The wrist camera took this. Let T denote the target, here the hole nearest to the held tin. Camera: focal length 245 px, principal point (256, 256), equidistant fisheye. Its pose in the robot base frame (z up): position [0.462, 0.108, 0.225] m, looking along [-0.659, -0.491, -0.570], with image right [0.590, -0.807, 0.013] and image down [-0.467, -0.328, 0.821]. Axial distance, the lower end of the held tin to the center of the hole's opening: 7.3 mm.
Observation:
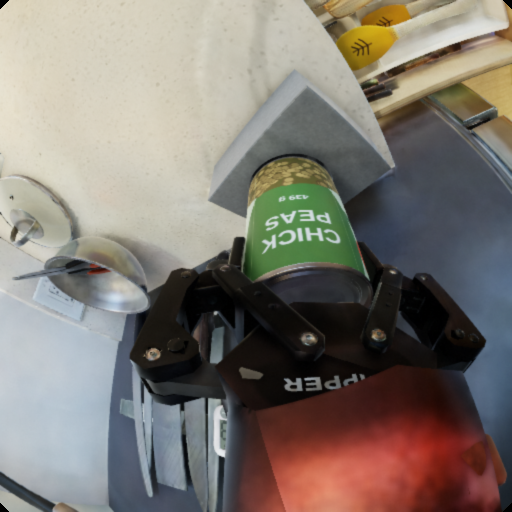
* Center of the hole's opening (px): (291, 189)
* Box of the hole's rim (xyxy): [248, 153, 333, 218]
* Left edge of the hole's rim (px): (250, 197)
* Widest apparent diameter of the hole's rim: 85 px
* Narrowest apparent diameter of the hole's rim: 65 px
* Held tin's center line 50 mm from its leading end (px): (298, 233)
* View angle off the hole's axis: 41 degrees
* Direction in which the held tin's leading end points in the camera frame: [0.02, -0.74, 0.67]
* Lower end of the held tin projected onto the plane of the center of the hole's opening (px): (291, 189)
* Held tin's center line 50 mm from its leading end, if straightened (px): (299, 239)

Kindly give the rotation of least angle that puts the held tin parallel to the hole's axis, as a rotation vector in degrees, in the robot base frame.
[6, -5, 0]

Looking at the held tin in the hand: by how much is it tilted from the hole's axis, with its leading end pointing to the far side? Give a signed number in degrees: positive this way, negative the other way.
8

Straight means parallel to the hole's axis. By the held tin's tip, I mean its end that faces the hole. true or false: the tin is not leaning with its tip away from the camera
false

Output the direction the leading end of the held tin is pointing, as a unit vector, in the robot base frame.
[-0.08, -0.11, -0.99]
